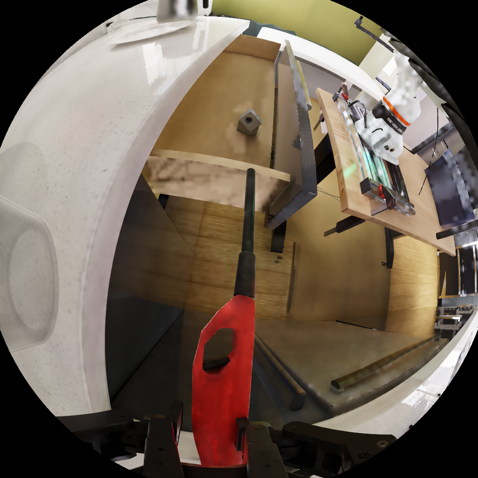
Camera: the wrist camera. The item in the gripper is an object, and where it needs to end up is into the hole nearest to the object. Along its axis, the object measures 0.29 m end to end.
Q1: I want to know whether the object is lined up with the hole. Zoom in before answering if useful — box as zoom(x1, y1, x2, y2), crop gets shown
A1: zoom(210, 100, 320, 210)
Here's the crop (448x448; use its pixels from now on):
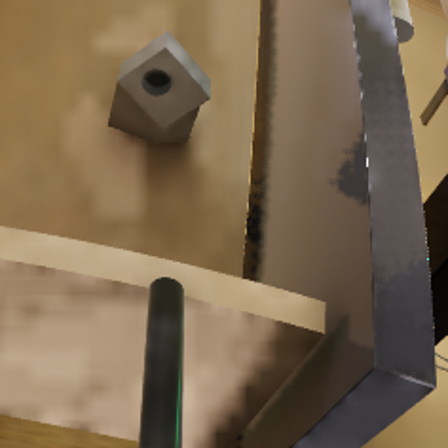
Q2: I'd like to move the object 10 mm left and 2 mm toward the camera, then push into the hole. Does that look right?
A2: Yes. It's already straight, so go ahead.
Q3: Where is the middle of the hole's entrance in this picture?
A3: (156, 82)
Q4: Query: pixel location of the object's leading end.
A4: (166, 290)
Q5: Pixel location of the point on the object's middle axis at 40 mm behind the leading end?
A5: (161, 390)
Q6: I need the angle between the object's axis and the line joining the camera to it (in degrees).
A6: 37°
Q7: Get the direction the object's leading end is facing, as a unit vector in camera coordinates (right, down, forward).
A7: [0.08, -0.86, 0.51]
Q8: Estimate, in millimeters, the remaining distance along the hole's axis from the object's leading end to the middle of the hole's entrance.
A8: Can't tell exactly at this size: probably 154 to 190 mm. A closer look would settle it.
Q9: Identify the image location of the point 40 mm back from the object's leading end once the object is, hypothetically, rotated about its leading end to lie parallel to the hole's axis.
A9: (160, 389)
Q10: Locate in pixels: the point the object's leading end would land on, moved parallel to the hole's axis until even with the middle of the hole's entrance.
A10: (178, 88)
